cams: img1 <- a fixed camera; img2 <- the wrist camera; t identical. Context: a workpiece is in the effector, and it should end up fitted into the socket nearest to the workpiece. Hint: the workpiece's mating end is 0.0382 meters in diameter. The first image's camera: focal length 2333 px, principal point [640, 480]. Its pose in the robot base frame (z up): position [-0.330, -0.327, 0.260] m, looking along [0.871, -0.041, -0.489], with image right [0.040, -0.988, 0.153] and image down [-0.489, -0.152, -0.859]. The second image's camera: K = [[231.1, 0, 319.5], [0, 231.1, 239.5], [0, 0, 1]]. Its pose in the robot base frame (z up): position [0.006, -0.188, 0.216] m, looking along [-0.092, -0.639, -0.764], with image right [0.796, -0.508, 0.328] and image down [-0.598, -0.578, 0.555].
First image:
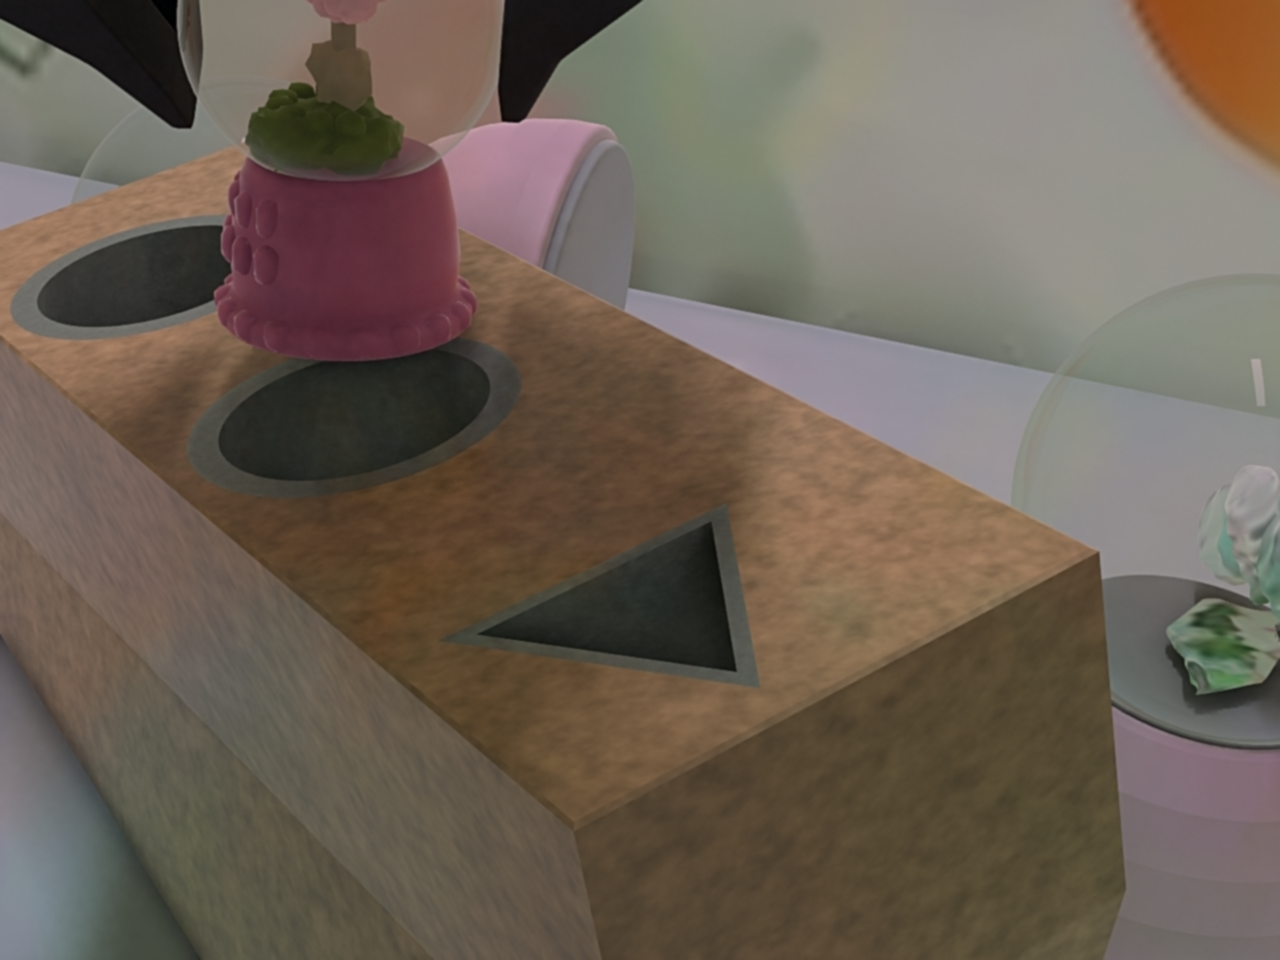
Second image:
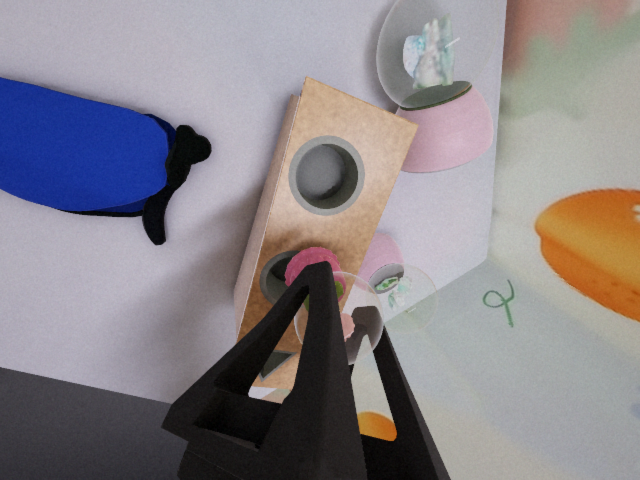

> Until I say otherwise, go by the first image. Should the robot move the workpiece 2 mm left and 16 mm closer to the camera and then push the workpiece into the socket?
Not yet. Tilt the workpiece's back end 13 degrees left and 3 degrees closer to the camera, pivoting on its leading end. Then make that move, and push it straight in.
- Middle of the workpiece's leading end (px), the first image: [346, 318]
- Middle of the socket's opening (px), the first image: [354, 411]
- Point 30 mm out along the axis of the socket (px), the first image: [305, 215]
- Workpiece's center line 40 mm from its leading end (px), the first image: [343, 45]
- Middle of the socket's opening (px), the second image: [294, 281]
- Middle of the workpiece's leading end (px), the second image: [311, 270]
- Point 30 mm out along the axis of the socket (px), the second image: [296, 307]
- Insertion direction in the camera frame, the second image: [-0.15, -0.35, 0.92]
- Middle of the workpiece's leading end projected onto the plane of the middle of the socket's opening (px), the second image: [310, 265]
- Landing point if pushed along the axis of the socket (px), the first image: [356, 361]
